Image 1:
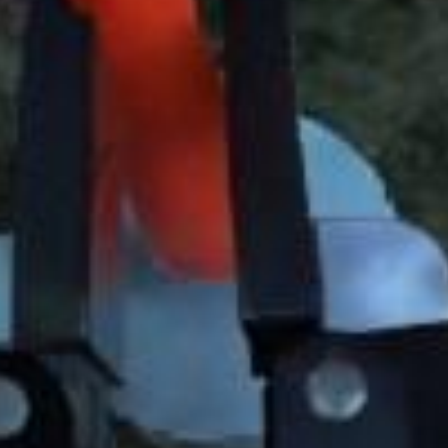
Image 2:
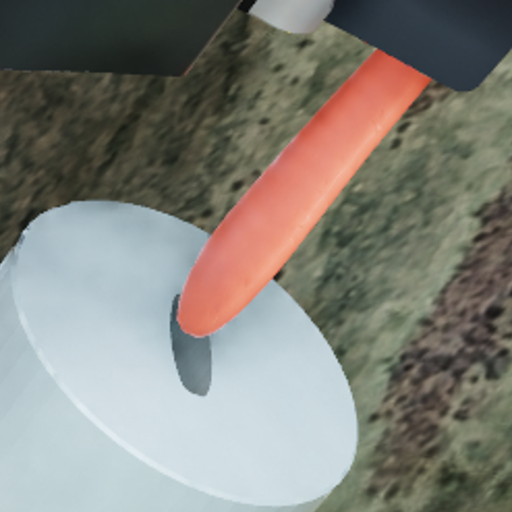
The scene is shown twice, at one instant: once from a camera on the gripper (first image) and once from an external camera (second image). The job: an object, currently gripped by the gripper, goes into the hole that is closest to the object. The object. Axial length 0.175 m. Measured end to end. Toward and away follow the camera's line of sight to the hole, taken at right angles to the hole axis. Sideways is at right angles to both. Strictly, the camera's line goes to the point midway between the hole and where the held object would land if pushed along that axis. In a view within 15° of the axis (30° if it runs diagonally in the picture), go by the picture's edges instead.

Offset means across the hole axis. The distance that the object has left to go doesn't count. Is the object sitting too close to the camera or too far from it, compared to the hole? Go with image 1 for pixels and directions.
Too close

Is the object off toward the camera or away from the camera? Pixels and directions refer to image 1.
toward the camera

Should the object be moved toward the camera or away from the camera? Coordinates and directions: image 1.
away from the camera

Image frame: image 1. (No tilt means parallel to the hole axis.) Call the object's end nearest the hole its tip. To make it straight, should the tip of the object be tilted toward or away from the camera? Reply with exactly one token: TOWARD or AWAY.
AWAY
